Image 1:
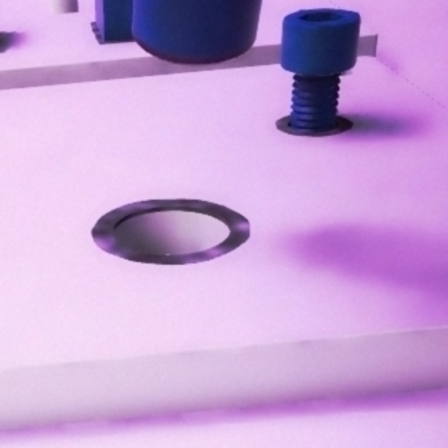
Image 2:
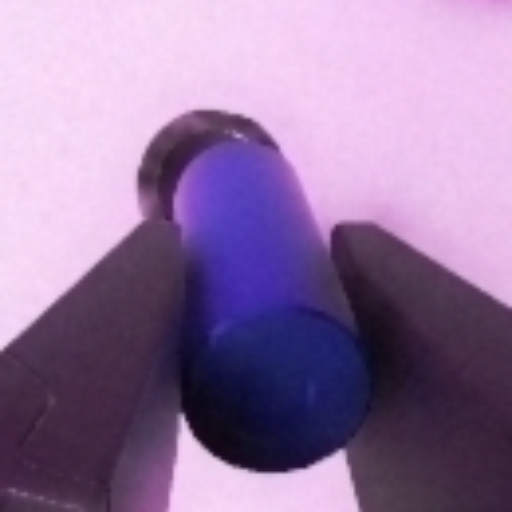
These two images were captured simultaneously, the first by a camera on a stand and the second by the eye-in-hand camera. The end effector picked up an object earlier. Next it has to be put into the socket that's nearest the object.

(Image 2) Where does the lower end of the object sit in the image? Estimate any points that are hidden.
[239, 201]

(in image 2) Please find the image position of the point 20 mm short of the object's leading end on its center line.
[251, 262]

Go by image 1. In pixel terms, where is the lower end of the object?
[193, 35]

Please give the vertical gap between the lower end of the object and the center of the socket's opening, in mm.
26.7

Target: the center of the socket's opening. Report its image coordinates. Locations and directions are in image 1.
[170, 229]

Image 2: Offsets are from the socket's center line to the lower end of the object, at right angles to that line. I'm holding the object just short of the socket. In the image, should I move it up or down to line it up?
up

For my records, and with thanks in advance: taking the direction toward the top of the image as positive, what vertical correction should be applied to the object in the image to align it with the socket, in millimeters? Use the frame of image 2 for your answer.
+0.8 mm

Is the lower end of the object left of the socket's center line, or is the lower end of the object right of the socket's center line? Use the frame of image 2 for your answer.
right

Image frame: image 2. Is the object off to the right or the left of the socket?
It's off to the right.

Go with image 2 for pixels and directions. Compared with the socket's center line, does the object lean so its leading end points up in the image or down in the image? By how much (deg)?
16° up

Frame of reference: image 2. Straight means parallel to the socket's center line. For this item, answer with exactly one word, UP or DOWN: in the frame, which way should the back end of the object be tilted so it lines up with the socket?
UP

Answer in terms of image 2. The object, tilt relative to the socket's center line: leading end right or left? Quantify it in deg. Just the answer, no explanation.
2° left

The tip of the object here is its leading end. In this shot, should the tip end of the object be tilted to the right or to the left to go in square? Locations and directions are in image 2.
It should be tilted to the right.

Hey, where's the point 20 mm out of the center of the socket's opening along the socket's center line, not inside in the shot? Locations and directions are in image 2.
[215, 193]

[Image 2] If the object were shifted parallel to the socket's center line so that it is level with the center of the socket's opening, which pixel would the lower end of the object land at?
[232, 192]

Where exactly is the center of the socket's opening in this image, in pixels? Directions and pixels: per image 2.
[213, 187]

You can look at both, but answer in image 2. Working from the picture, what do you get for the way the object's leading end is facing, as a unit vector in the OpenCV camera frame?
[-0.01, -0.13, 0.99]

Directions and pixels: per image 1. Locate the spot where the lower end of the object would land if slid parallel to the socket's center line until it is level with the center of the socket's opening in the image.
[190, 229]
